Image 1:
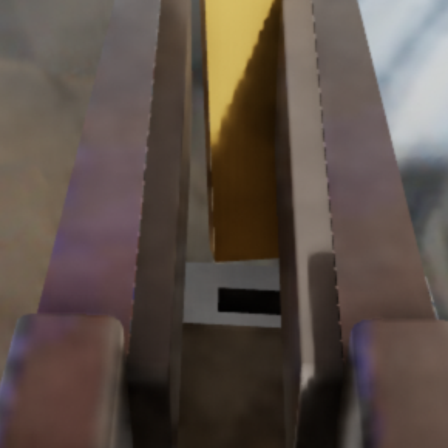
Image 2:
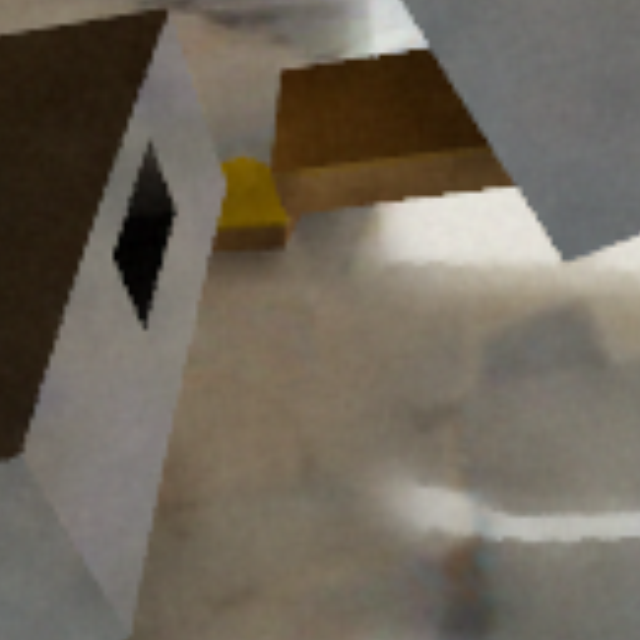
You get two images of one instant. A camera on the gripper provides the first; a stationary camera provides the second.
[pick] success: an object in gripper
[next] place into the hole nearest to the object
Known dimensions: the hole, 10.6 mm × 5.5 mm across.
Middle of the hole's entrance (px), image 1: (260, 301)
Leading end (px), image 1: (244, 254)
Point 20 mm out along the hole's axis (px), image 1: (272, 156)
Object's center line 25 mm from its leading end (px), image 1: (244, 50)
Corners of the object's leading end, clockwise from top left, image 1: (209, 250), (273, 244), (281, 258), (215, 265)
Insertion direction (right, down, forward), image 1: [-0.05, 0.88, 0.48]
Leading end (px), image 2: (279, 142)
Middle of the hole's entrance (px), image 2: (146, 232)
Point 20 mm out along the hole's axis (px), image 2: (488, 189)
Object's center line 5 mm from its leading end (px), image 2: (366, 130)
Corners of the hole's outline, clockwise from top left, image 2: (149, 139), (176, 211), (144, 331), (112, 256)
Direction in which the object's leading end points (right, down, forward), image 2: [-0.99, 0.14, -0.07]
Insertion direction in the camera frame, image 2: [-0.99, 0.12, 0.00]
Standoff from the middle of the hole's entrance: 8.6 mm
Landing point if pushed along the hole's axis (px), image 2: (138, 161)
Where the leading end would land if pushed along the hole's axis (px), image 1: (240, 314)
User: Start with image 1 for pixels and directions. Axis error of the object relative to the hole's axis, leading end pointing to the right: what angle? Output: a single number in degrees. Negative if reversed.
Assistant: 4
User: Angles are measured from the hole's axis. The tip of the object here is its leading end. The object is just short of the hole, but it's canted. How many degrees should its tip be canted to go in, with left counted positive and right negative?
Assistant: +4°
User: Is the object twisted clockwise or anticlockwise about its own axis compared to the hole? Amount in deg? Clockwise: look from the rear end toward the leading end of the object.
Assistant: Anticlockwise, 12 deg
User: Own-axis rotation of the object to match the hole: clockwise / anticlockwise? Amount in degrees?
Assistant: Clockwise, 12 deg
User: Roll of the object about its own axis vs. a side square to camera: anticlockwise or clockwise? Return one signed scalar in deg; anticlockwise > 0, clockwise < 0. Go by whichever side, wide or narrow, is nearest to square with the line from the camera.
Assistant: 12
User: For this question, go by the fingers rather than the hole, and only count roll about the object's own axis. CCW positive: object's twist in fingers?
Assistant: +11°
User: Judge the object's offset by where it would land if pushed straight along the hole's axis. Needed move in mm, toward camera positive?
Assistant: -3.3 mm
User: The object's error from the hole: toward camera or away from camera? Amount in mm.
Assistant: Toward camera, 3.3 mm.
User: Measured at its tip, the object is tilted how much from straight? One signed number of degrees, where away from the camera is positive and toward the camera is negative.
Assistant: -2°
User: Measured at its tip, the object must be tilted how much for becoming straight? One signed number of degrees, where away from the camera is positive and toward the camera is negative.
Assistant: +2°
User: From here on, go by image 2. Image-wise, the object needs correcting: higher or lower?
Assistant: Lower
